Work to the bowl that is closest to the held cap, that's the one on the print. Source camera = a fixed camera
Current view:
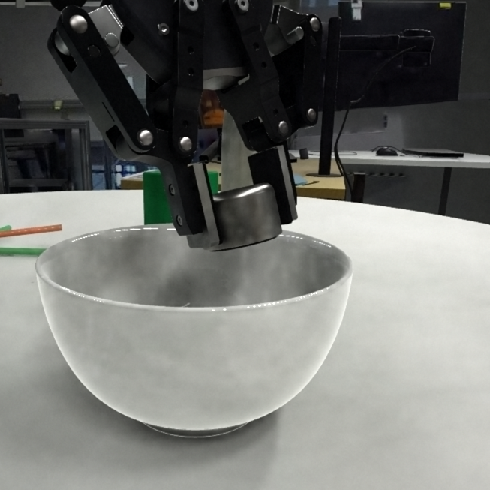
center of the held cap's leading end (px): [243, 243]
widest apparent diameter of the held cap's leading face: 81 px
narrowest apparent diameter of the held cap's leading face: 9 px
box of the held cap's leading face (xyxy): [204, 233, 282, 253]
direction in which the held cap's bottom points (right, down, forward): [0.22, 0.97, 0.10]
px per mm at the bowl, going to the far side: 0.5
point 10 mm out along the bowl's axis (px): [194, 233]
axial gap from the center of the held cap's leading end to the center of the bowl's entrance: 7.2 mm
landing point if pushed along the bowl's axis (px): [242, 257]
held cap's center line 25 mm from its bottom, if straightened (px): [244, 191]
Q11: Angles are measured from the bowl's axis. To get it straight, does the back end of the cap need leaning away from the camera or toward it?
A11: Toward the camera
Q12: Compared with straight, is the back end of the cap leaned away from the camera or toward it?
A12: Away from the camera
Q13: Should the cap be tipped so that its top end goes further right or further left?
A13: right
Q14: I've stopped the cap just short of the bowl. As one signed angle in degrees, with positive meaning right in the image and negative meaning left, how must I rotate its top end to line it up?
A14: 13°
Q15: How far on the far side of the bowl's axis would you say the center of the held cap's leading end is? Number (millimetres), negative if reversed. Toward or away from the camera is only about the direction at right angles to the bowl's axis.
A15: -6.7
